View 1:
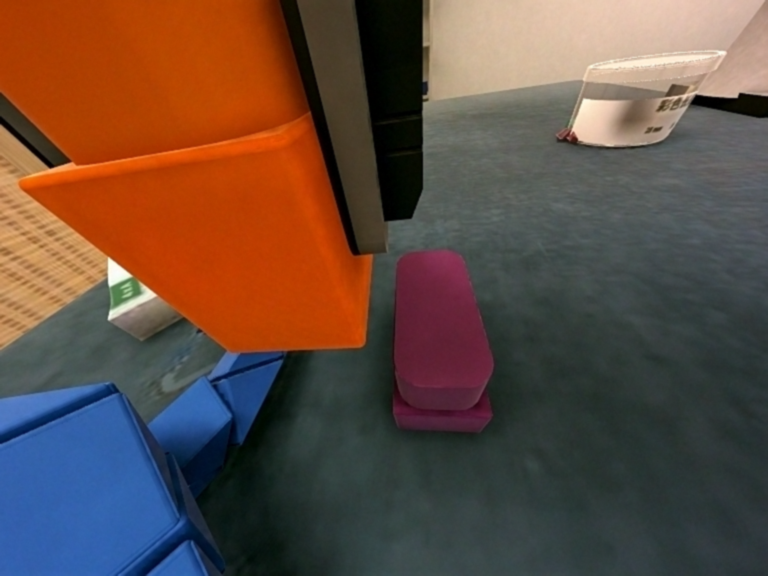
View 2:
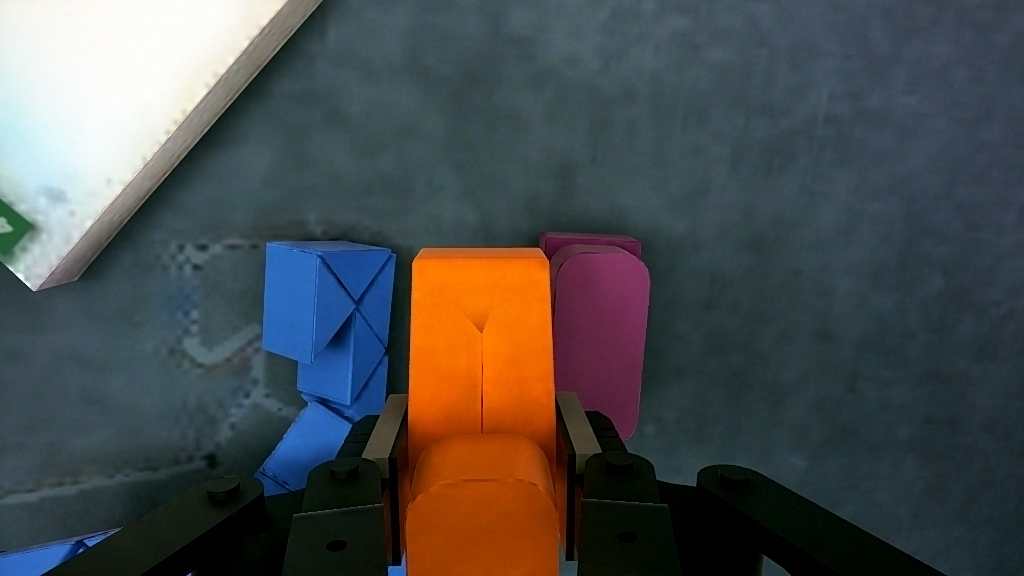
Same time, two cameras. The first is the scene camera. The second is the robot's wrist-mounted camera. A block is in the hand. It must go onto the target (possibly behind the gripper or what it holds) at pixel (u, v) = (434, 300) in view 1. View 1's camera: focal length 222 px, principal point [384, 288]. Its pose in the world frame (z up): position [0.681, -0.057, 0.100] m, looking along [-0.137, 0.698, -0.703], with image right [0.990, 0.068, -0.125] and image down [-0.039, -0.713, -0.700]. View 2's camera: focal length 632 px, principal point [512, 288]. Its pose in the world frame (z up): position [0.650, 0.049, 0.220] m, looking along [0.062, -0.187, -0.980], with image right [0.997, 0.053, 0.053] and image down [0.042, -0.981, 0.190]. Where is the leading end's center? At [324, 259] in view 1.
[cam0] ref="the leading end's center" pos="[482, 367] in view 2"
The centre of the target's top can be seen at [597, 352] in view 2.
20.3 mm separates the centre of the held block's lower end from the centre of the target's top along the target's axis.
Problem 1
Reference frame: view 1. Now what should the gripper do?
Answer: Twist the block 3.1° clockwise, as seen from its rear end. Shift the block 33.9 mm to the right and 7.5 mm toward the viewer. Then guide it straight on.
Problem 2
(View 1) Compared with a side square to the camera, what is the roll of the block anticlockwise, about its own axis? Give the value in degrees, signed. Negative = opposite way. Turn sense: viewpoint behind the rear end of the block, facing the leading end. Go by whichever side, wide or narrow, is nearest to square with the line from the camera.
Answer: -24.7
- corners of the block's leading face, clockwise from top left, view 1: [304, 216], [376, 207], [365, 347], [228, 355]
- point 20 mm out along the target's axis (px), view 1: [436, 255]
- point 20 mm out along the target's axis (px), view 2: [611, 374]
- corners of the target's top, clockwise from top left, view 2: [556, 250], [654, 254], [636, 448], [543, 446]
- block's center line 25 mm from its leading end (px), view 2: [482, 402]
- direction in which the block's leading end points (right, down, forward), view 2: [-0.04, -0.19, 0.98]
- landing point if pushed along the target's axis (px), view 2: [482, 346]
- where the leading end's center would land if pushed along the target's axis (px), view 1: [341, 301]
